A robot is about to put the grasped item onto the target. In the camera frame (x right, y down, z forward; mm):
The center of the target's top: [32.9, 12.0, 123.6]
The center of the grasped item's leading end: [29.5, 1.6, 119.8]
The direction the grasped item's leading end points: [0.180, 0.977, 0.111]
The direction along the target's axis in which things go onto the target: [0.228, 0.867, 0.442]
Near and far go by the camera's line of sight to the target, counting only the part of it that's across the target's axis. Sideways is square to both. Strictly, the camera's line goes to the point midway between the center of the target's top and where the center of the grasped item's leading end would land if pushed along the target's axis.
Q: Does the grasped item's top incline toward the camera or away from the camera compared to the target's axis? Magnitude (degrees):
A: Away, 20 deg
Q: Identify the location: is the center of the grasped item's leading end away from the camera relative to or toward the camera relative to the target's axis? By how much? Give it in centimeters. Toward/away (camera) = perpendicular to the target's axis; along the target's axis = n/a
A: Away, 0.12 cm
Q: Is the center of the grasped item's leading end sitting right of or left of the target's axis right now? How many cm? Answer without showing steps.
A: Left, 0.10 cm
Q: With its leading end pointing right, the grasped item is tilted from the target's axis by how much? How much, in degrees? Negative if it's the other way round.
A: 1
